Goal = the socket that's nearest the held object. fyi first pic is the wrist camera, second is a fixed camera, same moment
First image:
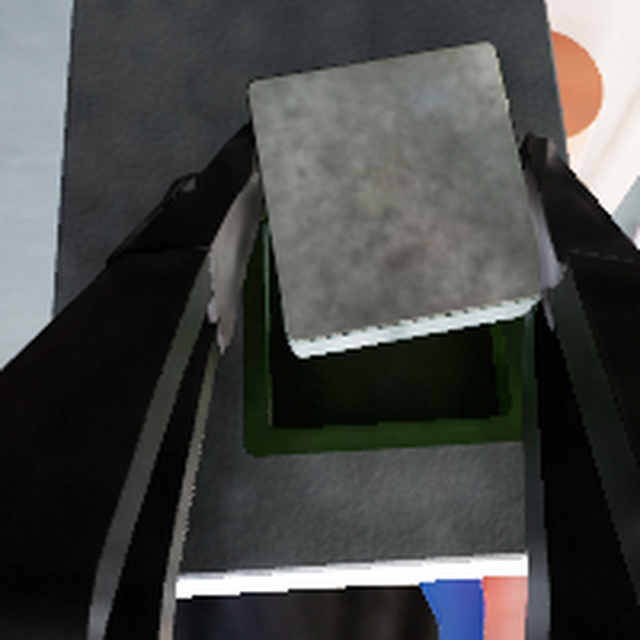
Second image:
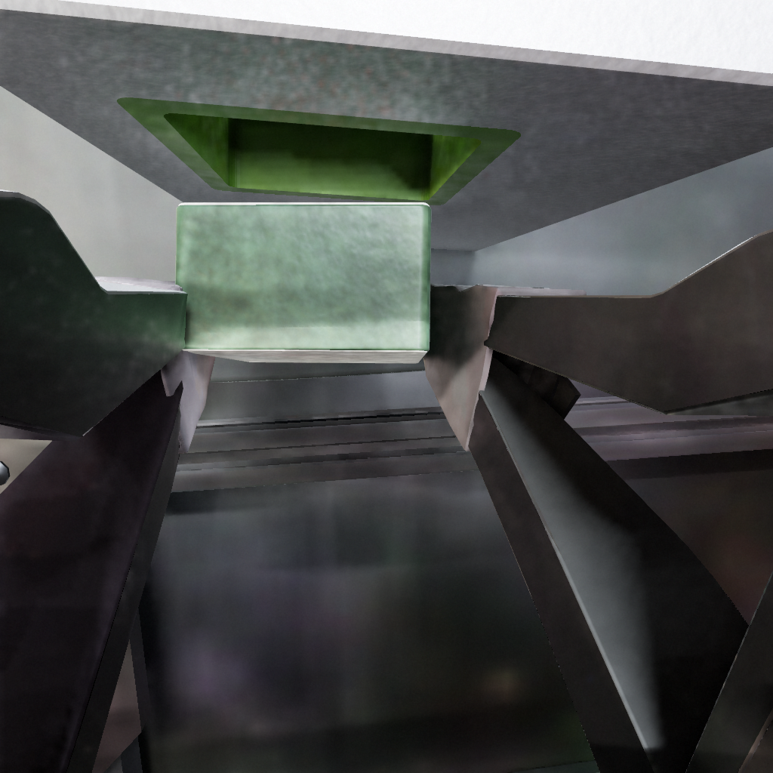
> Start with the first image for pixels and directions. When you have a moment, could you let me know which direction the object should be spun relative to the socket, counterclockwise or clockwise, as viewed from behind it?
Clockwise

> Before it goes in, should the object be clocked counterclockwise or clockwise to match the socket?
clockwise

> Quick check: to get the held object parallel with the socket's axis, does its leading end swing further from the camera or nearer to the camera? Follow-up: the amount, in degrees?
Nearer, 9°

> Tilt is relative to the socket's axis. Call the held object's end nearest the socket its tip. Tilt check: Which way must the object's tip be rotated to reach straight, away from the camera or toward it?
The tip must be rotated 9° toward the camera.

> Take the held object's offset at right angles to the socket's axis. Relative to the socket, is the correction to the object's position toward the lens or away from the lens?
Toward the lens

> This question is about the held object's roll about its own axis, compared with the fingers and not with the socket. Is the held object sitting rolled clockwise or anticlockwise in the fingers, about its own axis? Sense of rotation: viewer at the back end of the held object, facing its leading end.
Anticlockwise

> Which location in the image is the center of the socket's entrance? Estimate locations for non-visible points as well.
[383, 300]

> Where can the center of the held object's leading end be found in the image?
[389, 216]

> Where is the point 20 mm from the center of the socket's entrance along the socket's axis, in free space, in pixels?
[389, 259]

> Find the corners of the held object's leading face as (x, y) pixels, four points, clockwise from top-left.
[255, 122], [477, 84], [528, 315], [293, 359]

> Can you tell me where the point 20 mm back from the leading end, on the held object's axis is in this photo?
[394, 187]

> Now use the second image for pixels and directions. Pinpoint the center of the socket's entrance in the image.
[329, 168]

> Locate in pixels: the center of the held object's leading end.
[322, 237]

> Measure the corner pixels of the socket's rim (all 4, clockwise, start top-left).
[158, 111], [485, 139], [427, 201], [229, 187]

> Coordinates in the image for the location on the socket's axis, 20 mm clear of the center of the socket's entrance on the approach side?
[325, 301]

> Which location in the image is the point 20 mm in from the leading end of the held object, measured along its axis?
[321, 351]

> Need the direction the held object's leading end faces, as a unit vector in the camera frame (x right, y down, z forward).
[0.01, -1.00, 0.00]

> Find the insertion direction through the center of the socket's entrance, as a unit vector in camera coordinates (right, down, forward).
[0.05, -0.99, -0.16]

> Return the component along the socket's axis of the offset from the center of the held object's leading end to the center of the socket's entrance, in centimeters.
0.91 cm

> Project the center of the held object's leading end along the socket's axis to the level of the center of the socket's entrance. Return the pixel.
[323, 183]

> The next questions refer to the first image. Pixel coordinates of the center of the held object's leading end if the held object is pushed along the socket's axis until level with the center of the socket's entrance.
[386, 236]
